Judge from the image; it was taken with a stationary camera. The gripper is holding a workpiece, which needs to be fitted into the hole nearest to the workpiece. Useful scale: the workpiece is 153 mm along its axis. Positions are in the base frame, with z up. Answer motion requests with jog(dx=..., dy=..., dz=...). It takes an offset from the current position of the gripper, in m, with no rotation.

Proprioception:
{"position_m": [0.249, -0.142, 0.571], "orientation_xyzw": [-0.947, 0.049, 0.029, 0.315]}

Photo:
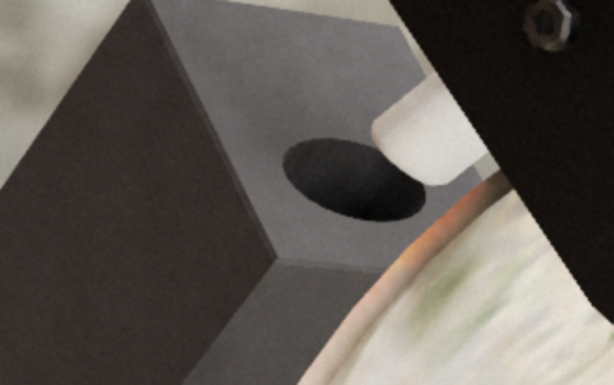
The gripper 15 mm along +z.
jog(dx=0.000, dy=0.000, dz=0.015)
